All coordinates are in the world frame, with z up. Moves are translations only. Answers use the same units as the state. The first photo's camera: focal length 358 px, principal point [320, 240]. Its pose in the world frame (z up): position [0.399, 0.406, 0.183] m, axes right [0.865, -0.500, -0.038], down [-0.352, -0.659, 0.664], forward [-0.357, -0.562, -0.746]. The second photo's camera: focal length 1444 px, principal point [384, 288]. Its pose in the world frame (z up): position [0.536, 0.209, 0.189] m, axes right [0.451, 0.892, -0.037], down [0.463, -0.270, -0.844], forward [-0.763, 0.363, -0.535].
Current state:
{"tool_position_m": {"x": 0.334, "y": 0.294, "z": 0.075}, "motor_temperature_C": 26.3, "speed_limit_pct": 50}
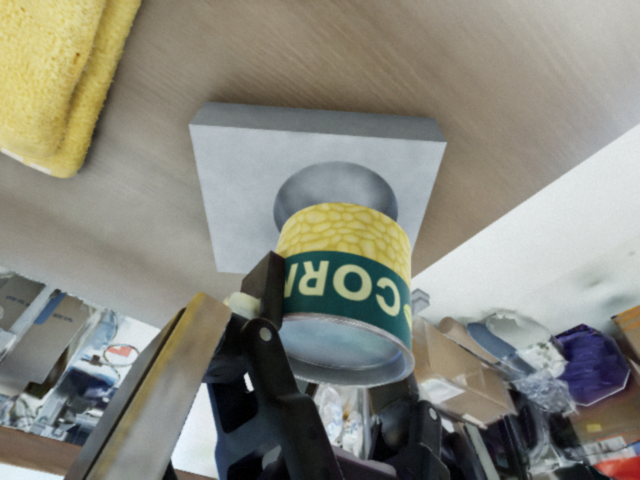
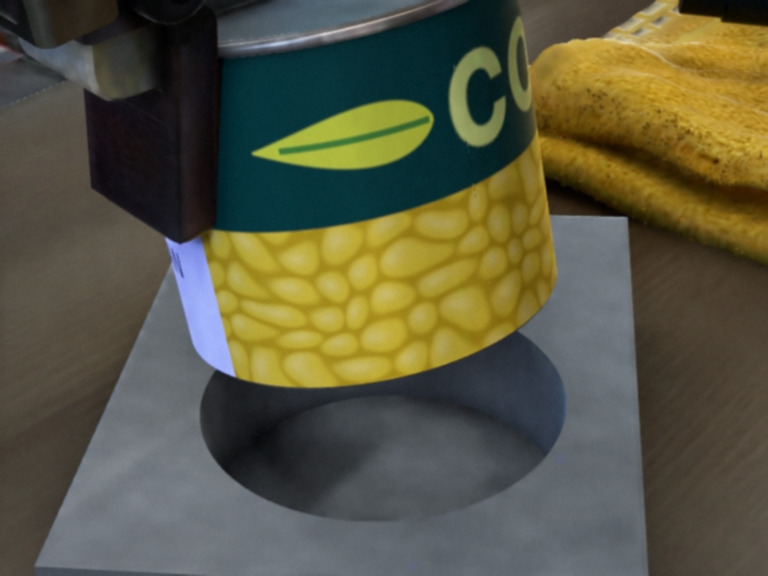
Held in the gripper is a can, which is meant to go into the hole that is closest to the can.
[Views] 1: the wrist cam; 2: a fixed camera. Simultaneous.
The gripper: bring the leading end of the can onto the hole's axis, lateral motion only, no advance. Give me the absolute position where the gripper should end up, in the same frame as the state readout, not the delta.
{"x": 0.330, "y": 0.297, "z": 0.075}
